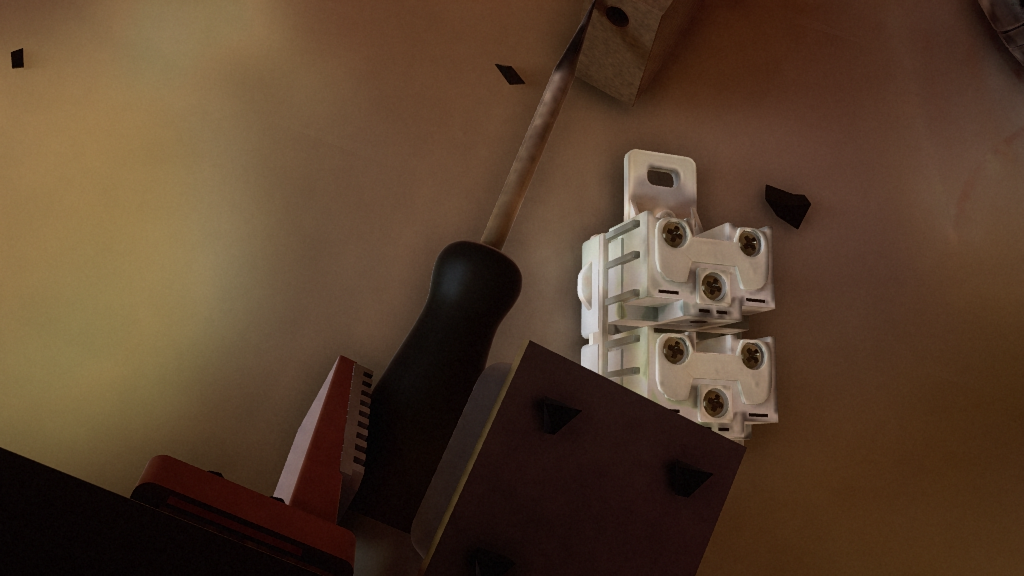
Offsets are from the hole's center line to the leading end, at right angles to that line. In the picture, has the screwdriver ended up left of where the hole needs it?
Yes

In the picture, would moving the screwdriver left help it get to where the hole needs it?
No

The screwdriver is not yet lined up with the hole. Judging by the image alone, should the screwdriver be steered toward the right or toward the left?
Toward the right

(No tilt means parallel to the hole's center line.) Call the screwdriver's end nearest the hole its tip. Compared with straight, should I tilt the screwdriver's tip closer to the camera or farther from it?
Farther from the camera.

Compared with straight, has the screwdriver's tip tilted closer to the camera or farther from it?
Closer to the camera.

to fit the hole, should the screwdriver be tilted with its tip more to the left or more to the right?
right

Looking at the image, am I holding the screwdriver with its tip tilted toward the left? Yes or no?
Yes

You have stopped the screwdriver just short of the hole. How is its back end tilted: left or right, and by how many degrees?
Right, 11°
